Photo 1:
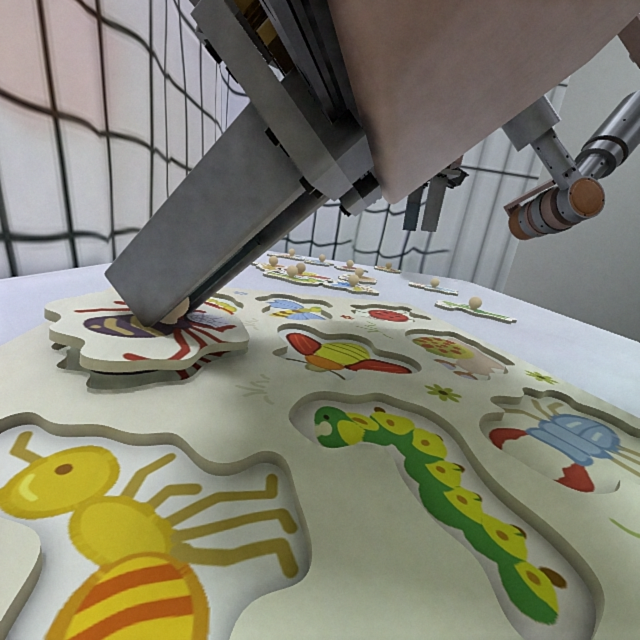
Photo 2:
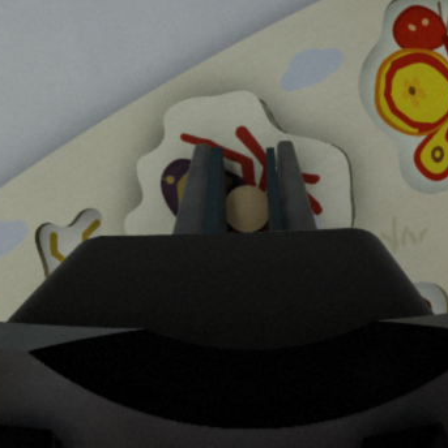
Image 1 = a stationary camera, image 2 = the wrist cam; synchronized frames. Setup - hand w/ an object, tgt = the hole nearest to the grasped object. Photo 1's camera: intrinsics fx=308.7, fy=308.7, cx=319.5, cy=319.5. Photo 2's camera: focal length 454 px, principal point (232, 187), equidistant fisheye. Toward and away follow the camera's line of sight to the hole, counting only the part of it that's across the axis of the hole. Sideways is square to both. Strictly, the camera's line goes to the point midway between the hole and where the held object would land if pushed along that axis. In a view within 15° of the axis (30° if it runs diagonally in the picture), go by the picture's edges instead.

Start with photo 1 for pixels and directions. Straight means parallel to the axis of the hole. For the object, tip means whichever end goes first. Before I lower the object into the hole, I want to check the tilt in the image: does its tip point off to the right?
No
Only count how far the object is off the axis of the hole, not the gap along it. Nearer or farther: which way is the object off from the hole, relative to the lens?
Nearer
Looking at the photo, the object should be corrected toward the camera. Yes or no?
No
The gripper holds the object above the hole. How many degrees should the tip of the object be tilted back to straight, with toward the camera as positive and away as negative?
+4.2°
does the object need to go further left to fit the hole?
no
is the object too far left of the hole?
yes
